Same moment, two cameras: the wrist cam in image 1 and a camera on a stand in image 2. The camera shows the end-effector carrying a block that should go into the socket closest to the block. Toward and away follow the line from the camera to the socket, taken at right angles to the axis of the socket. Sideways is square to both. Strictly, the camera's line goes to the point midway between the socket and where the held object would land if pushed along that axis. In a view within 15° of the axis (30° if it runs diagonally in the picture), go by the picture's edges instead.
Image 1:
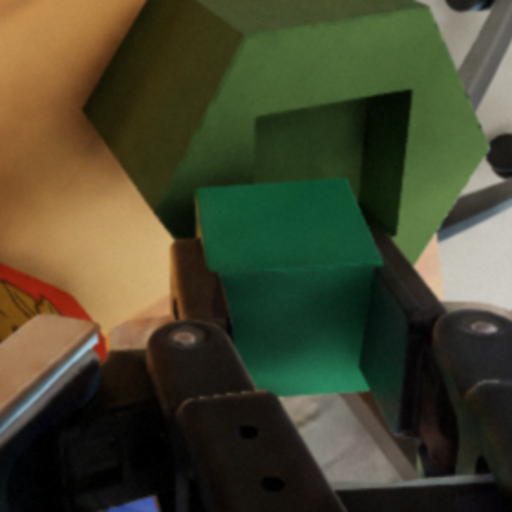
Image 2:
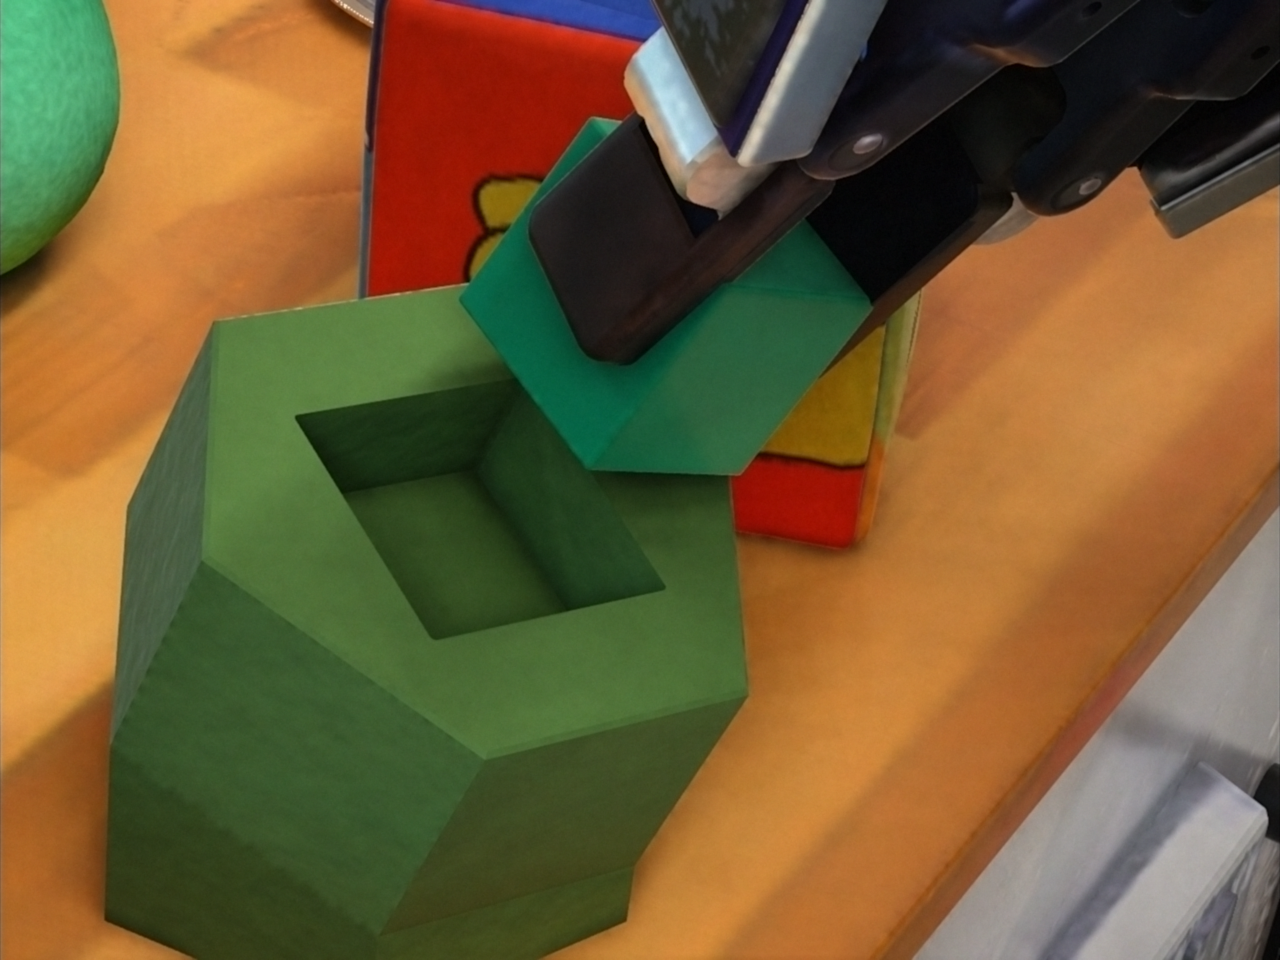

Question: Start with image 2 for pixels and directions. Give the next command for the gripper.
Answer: Swing the block's rear end 7° left and 14° toward the camera, pivoting on its leading end. Shift the block 5.5 mm left and 18.2 mm toward the camera. Then guide it straight in.
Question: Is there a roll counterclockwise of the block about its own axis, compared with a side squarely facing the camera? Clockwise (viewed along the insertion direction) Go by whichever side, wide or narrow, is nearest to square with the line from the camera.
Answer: No
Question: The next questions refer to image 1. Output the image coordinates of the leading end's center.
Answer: (269, 244)
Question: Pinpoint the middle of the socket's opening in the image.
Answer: (330, 180)
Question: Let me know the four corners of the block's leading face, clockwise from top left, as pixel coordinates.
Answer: (194, 187), (346, 176), (337, 297), (198, 307)
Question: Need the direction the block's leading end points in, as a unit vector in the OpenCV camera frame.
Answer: [-0.02, -0.58, 0.82]
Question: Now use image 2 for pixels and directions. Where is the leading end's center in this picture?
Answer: (599, 389)
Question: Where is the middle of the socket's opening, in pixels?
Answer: (481, 503)
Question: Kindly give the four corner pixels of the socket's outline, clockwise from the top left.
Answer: (292, 415), (526, 376), (668, 589), (432, 641)
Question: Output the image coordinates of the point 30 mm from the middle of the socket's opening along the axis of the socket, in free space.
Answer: (578, 330)
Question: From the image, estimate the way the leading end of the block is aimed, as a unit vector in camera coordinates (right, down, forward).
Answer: [-0.56, 0.71, 0.43]
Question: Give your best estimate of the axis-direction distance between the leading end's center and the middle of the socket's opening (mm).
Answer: 9.0 mm
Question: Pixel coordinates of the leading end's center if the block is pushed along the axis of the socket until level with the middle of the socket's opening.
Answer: (570, 438)
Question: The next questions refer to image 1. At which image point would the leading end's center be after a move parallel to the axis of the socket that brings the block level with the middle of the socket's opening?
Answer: (251, 224)
